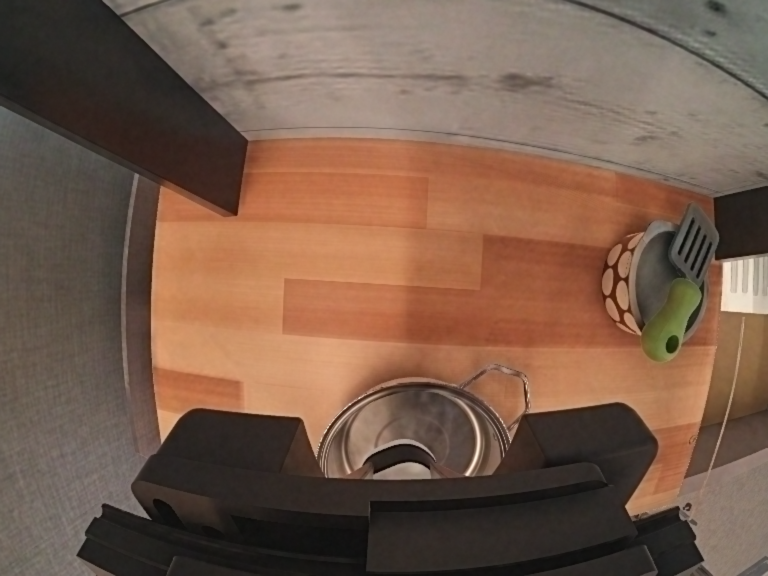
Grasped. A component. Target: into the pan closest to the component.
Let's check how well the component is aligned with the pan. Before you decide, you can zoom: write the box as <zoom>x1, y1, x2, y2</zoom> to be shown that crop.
<zoom>280, 206, 650, 576</zoom>
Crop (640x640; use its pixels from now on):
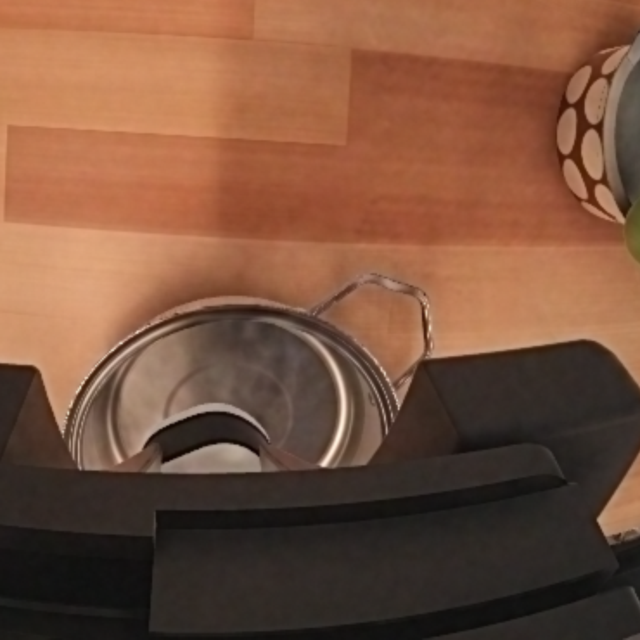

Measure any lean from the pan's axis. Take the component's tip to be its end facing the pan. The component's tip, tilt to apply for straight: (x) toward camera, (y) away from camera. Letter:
x

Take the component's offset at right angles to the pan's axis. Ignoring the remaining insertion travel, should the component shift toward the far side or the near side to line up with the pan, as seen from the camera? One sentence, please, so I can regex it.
It should shift toward the far side.
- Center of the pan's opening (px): (235, 465)
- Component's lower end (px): (206, 456)
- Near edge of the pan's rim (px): (221, 308)
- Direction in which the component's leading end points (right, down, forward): [0.01, 0.02, 1.00]
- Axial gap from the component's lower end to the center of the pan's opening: 2.0 mm
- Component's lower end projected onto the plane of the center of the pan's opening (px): (206, 452)
